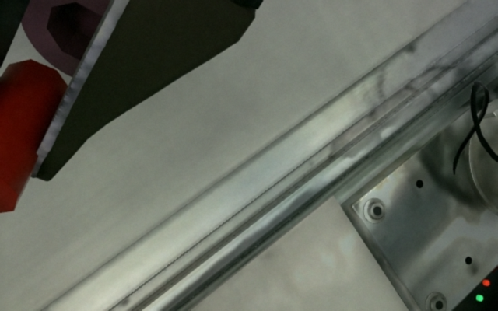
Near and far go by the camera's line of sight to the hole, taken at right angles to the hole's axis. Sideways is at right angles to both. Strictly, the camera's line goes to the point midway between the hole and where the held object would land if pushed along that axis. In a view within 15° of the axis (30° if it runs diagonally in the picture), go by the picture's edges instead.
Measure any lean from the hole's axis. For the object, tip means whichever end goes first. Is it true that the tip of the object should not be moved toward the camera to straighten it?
No
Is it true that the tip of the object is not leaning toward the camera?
Yes
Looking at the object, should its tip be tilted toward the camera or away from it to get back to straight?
toward
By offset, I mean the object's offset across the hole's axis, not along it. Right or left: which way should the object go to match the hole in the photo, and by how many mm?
Right, 1.9 mm
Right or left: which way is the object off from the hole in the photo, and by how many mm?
Left, 1.9 mm
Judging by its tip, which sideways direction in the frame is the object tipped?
Left
